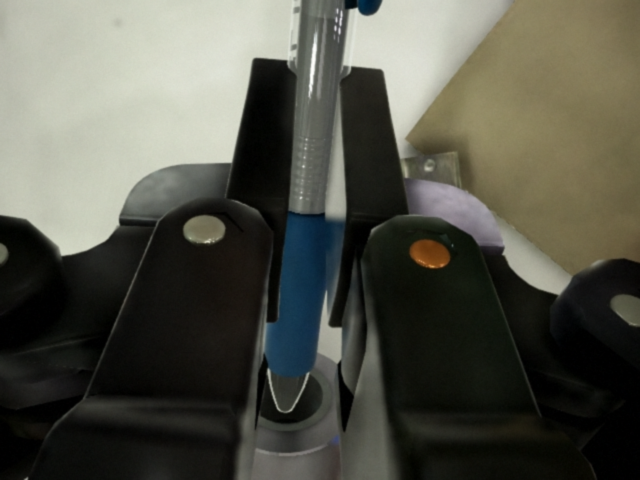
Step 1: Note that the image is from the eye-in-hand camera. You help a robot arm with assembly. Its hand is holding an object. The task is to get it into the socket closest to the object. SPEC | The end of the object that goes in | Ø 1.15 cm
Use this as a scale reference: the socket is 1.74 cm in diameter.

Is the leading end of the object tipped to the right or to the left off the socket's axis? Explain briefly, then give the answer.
Leading end at x=284, y=406
50 mm back along its center line: x=304, y=222
If it were straight, that would be at x=289, y=216
The difference has a component of 15.1 px to the right
At about 5.48 px/mm, that's 15.1 / 5.48 = 2.8 mm
Its rear end leans asin(2.8 / 50) = 3° that way, so its leading end points to the left
=> Left
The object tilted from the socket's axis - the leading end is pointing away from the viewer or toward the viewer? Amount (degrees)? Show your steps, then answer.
If it were straight, the object would be seen about 42° from end-on
It's seen about 40° from end-on
Its rear end leans 42 - 40 = 2° toward the viewer, so its leading end points away from the viewer
=> Away, 2°
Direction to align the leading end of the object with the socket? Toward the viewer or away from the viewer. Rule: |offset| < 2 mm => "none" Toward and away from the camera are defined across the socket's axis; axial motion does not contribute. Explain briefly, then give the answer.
Leading end at x=284, y=406, socket at x=286, y=394
Gap along the axis ≈ 0.4 mm
Pushed straight in, it lands at x=284, y=407
Its miss has a component of 13.1 px toward the viewer
Scale that way ≈ 3.29 px/mm
Offset = 13.1 / 3.29 = 4.0 mm
=> Away
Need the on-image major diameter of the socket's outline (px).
73 px
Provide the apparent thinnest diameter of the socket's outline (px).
56 px
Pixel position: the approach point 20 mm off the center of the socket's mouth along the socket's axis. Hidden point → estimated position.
x=288, y=329
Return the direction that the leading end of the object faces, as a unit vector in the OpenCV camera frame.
[-0.11, 0.83, 0.55]
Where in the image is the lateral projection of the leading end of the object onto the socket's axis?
x=286, y=393
